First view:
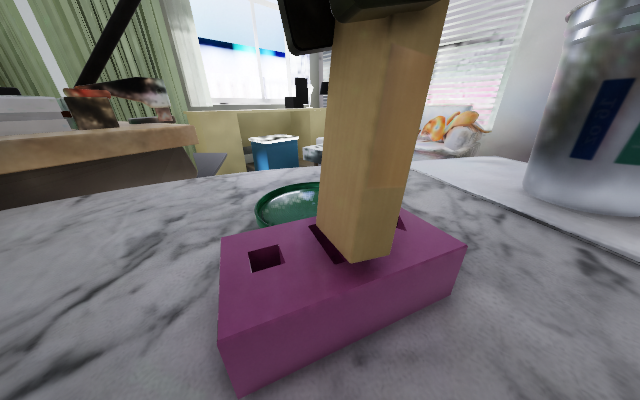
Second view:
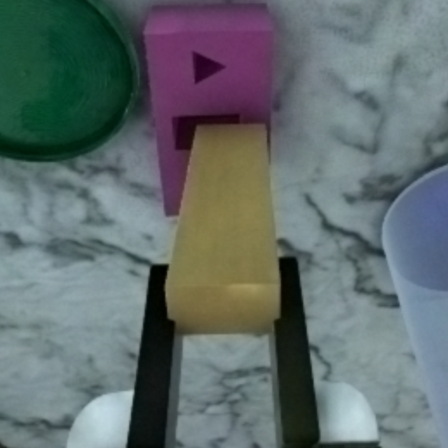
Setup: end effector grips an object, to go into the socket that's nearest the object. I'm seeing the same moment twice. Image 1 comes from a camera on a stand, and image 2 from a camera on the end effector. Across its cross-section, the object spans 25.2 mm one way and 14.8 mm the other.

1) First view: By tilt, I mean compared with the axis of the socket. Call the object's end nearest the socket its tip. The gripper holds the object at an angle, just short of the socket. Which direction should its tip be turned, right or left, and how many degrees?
Right, 5 degrees
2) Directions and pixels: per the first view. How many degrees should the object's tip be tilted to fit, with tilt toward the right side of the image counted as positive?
5°
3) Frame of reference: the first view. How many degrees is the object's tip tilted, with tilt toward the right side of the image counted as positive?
-5°
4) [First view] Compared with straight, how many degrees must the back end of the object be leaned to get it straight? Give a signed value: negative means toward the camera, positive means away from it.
-7°
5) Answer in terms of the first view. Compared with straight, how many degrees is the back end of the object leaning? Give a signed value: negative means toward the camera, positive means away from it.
+7°
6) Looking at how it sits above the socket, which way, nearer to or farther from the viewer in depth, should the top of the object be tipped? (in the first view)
Toward the viewer
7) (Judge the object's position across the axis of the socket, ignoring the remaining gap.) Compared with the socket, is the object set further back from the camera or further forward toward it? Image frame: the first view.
Further forward
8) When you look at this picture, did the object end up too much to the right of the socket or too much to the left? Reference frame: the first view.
right
